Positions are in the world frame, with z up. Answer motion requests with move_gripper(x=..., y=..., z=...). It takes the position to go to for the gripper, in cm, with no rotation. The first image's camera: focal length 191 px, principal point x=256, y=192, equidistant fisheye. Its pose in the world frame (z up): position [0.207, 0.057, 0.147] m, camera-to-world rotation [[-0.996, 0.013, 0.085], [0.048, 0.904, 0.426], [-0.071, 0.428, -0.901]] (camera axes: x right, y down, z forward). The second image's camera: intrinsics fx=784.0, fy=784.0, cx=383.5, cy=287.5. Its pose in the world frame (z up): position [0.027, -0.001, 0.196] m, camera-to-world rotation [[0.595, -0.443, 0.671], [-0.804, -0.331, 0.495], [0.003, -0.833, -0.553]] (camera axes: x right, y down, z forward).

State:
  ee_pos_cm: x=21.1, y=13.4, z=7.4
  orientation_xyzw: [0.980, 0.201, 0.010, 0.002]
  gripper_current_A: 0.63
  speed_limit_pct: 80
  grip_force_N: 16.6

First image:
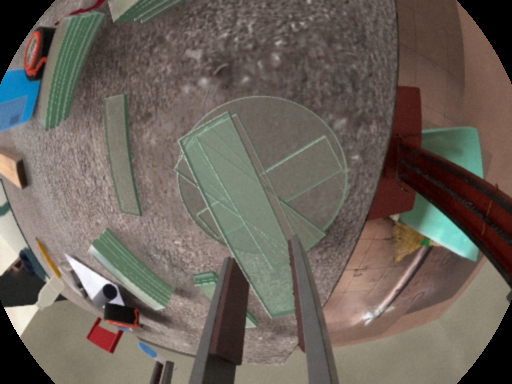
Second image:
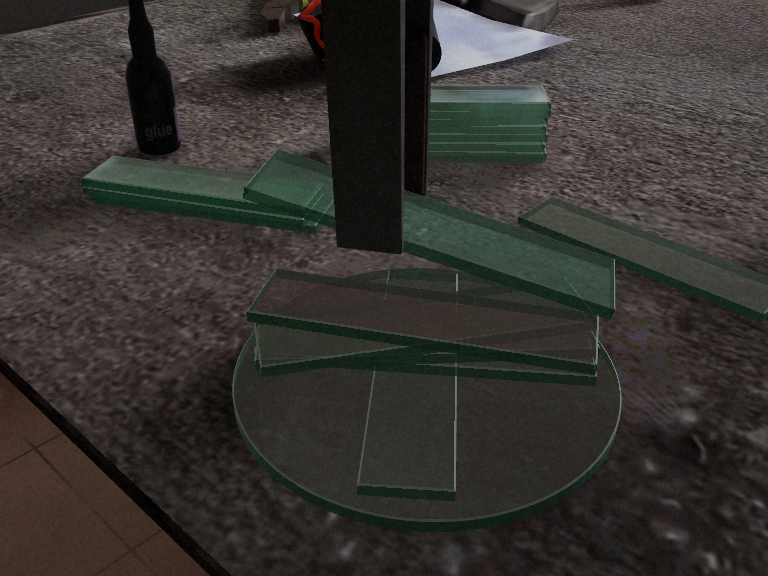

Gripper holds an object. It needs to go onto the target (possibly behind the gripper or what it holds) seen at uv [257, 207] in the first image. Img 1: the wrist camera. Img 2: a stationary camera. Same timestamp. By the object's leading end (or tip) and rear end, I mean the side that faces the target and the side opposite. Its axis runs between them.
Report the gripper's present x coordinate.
21.1
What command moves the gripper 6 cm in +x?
move_gripper(x=27.1, y=13.4, z=7.4)
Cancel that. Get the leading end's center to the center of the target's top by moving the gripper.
move_gripper(x=21.1, y=13.6, z=4.2)
